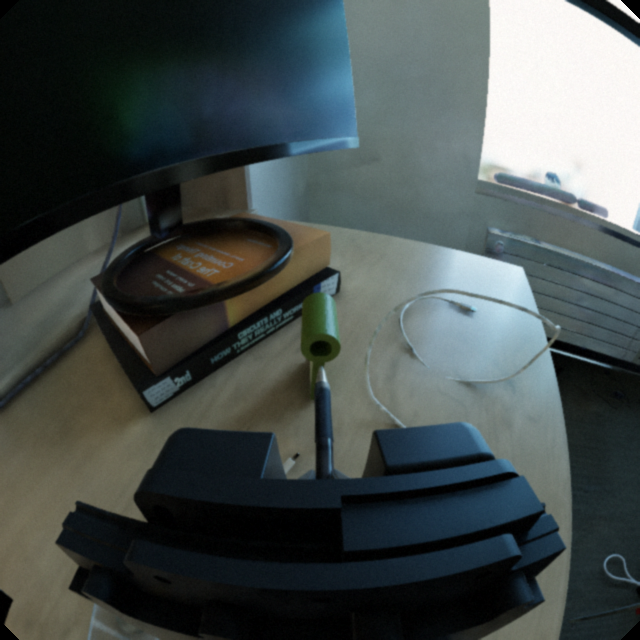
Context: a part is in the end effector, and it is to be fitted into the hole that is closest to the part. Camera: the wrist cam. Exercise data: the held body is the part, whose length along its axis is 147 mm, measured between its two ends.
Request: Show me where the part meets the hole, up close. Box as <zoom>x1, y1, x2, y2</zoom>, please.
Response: <zoom>280, 330, 380, 430</zoom>
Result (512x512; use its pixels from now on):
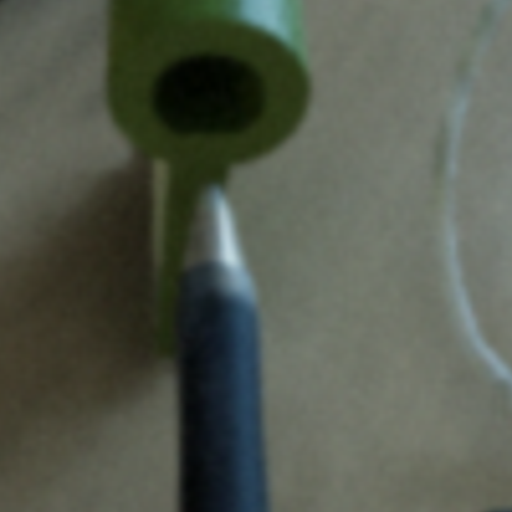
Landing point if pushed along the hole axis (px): (209, 150)
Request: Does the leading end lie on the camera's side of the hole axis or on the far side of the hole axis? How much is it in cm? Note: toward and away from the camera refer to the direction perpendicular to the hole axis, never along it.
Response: Far side, 0.99 cm
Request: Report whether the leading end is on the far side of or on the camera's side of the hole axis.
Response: Far side
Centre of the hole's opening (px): (208, 98)
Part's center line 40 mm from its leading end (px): (215, 440)
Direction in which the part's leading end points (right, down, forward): [-0.01, -0.63, 0.77]
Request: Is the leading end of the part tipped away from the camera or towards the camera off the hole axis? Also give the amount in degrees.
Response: Towards, 2°
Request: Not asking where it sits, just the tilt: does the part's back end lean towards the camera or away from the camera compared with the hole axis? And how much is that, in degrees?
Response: Away, 2°
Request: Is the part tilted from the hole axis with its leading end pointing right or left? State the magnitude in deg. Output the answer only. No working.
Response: Right, 1°
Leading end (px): (211, 190)
